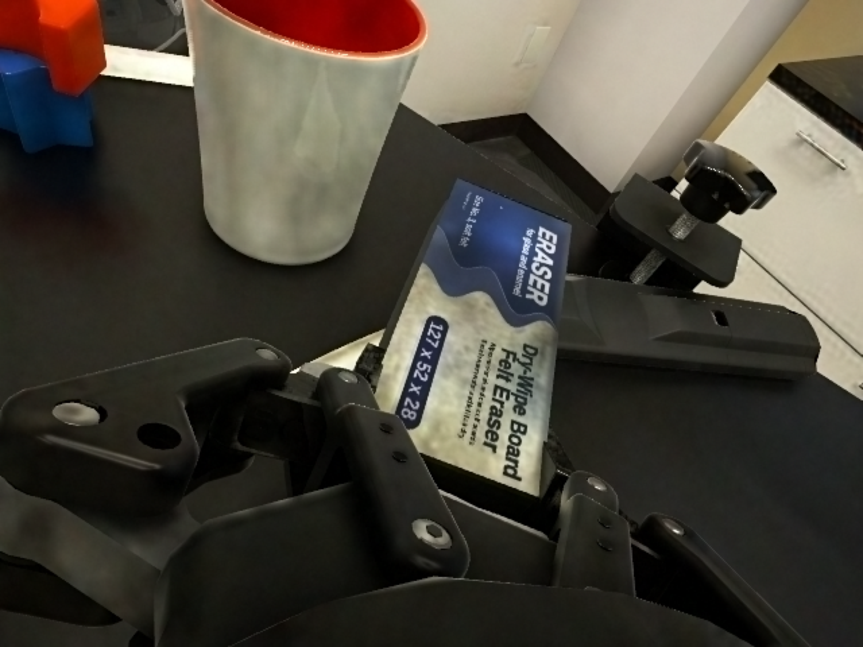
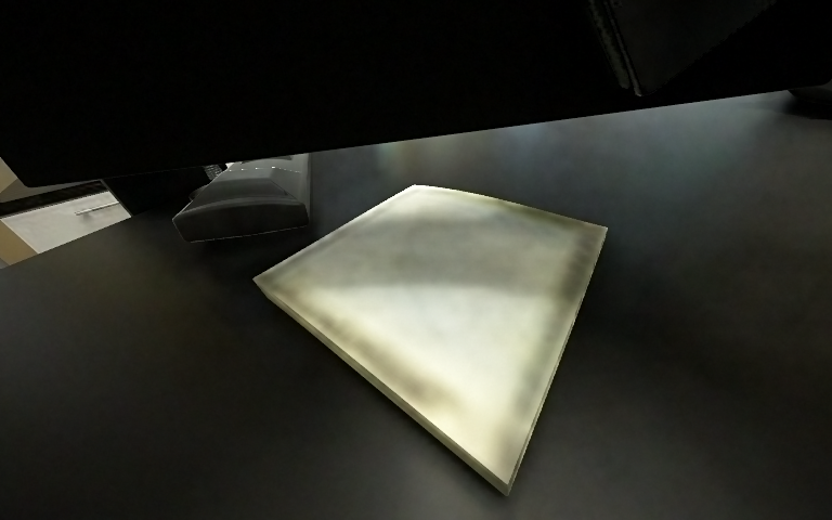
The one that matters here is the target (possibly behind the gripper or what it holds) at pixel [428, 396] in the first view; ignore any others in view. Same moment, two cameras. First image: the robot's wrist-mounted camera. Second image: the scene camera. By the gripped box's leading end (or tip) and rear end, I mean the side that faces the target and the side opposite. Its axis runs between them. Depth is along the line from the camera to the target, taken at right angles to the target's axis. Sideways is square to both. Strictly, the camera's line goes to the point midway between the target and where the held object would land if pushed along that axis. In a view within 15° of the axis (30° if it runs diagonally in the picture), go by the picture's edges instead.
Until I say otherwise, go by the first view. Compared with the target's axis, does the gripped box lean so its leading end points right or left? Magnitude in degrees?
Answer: right, 1°
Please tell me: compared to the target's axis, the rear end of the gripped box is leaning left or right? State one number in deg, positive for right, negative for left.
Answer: -1
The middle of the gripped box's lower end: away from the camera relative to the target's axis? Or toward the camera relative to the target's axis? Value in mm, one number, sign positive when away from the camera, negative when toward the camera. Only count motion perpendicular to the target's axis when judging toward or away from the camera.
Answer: 0
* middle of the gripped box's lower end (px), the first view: x=456, y=349
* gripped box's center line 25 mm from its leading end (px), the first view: x=479, y=306
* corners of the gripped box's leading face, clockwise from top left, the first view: x=430, y=224, x=540, y=269, x=494, y=543, x=321, y=477
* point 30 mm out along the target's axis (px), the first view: x=452, y=355
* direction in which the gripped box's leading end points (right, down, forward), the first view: [-0.29, 0.62, 0.73]
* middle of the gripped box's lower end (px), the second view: x=379, y=119
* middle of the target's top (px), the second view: x=402, y=236
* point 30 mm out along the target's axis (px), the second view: x=383, y=133
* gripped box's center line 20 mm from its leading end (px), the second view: x=356, y=3
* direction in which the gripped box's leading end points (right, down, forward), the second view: [0.13, 0.79, 0.60]
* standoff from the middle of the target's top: 33 mm
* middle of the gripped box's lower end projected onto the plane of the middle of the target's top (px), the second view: x=401, y=236
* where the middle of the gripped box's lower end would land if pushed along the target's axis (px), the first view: x=429, y=395
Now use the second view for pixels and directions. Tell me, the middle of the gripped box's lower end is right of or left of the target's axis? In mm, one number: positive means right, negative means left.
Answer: 0
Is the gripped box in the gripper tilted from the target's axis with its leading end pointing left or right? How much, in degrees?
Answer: 0°
